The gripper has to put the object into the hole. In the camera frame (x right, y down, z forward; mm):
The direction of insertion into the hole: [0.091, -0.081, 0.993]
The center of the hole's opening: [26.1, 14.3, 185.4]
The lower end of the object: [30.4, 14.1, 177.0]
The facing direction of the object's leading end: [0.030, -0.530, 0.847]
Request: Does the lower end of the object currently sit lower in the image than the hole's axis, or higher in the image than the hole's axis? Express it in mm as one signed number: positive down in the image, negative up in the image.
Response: -1
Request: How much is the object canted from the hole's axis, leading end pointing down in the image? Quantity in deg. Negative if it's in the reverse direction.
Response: -27
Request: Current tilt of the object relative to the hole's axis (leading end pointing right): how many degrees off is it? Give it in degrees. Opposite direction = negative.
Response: -3
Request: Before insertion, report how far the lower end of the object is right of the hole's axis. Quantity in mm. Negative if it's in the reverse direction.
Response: +5
